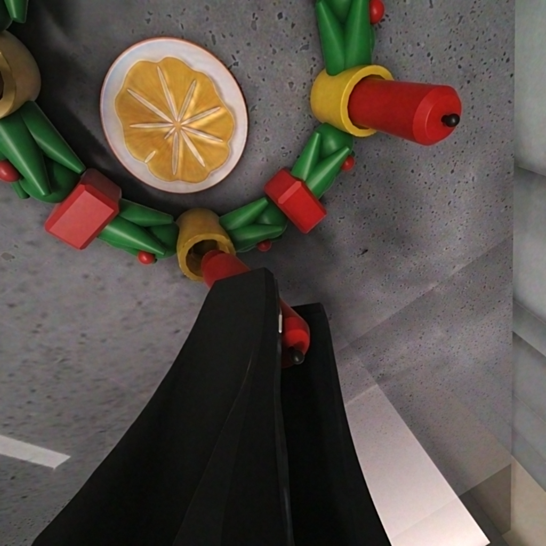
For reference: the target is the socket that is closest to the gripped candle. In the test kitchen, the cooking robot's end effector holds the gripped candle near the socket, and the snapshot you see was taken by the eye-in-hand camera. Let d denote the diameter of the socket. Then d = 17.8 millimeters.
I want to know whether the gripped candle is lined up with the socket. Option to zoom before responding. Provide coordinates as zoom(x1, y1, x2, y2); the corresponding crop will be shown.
zoom(170, 200, 270, 300)
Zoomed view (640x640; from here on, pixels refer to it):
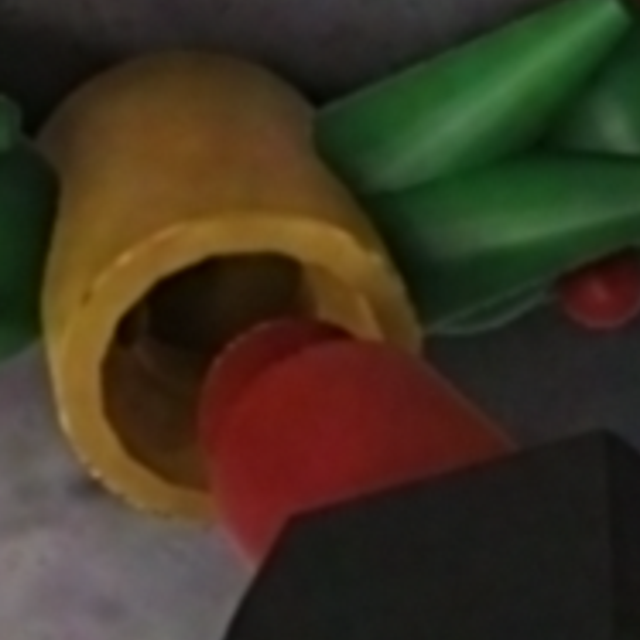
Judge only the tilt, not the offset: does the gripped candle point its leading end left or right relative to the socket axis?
Left
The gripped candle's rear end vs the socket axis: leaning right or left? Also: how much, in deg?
Right, 10°
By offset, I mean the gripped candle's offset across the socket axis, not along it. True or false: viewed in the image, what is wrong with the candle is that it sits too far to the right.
True
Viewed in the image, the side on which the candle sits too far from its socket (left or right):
Right
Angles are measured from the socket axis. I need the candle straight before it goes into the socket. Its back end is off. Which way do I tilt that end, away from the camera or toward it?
Away from the camera.
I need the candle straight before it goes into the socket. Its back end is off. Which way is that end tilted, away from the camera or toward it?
Toward the camera.
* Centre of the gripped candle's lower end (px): (283, 398)
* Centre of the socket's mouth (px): (245, 377)
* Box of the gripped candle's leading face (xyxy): [191, 310, 372, 483]
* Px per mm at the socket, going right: 15.4
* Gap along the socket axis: 3.9 mm
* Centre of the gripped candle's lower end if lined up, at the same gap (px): (255, 407)
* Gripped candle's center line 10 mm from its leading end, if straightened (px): (313, 481)
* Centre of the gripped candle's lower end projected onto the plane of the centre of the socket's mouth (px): (273, 368)
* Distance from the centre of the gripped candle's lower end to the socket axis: 1.9 mm
